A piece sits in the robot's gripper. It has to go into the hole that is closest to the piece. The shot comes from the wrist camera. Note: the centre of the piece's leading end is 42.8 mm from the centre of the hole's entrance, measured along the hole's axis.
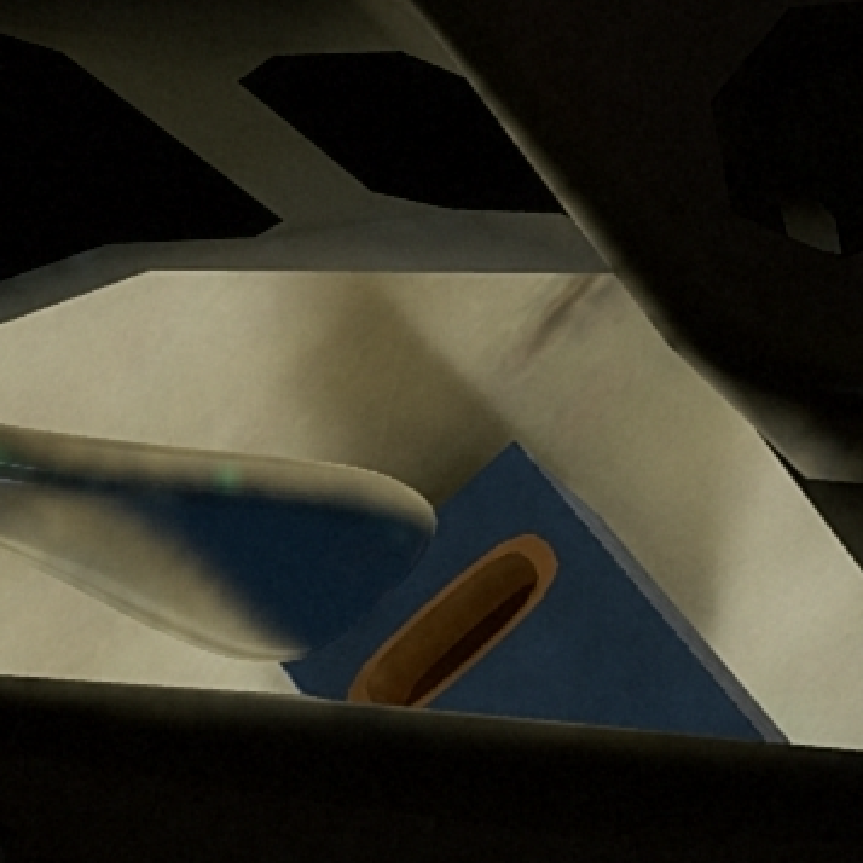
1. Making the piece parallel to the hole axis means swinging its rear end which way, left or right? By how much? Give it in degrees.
Right, 1.8 deg
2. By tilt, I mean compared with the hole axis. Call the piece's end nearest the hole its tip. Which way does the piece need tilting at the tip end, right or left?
Left
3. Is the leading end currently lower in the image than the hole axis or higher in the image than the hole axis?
Lower
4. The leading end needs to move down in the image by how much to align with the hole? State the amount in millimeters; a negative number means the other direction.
-5.0
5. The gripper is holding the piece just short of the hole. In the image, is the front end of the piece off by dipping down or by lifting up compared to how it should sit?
up
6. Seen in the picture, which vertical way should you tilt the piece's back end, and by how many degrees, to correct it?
Up, 8.0°
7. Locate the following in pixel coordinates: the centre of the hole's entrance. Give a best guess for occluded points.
[451, 632]
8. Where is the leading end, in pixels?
[377, 583]
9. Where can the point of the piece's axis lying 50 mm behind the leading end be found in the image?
[158, 531]
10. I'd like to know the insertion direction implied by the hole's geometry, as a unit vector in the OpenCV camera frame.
[0.40, 0.42, 0.81]
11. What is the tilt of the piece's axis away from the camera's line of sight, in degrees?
22.8 deg
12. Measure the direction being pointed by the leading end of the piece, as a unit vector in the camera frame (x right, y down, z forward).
[0.42, 0.29, 0.86]
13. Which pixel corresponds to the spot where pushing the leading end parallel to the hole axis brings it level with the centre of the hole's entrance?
[508, 669]
